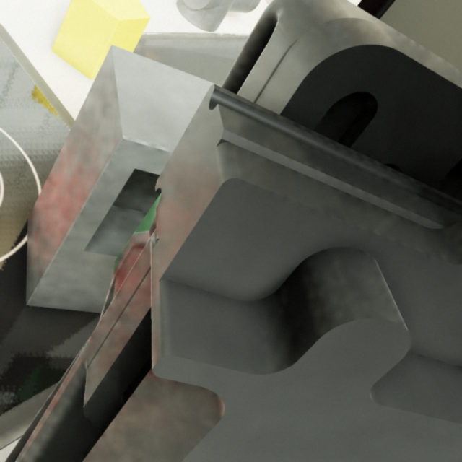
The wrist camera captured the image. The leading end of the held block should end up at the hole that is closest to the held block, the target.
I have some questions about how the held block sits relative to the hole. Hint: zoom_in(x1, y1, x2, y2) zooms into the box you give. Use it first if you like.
zoom_in(30, 90, 310, 370)
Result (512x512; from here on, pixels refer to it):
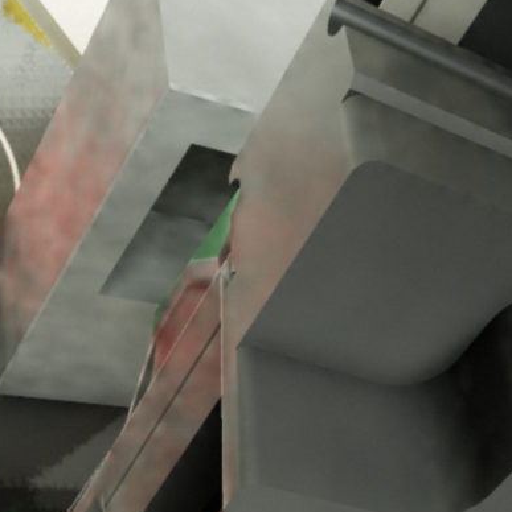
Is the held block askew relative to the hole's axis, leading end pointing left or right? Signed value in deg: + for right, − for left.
11
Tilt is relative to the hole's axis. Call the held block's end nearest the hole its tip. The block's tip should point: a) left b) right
a
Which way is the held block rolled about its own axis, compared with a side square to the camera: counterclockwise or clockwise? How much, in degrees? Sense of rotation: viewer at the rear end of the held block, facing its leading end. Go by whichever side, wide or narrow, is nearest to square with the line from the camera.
Clockwise, 22°
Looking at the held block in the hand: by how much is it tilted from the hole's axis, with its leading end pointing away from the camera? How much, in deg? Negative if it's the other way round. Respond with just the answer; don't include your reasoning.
1
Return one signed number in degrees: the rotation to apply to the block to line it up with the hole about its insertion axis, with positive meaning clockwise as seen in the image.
3
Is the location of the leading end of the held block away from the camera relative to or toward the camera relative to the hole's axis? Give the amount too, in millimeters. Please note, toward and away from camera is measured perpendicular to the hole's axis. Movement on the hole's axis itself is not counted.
Away, 2.8 mm
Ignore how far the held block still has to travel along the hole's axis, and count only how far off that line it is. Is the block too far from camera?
Yes
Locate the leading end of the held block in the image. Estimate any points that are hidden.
(269, 274)
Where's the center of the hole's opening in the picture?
(218, 240)
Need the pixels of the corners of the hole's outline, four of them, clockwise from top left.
(191, 143), (346, 183), (239, 317), (97, 294)
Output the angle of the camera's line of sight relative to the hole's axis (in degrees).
52°
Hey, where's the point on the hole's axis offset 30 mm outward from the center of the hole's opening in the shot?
(240, 394)
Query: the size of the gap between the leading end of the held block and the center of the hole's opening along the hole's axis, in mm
6.8 mm
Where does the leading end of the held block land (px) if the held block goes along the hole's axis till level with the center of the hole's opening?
(264, 243)
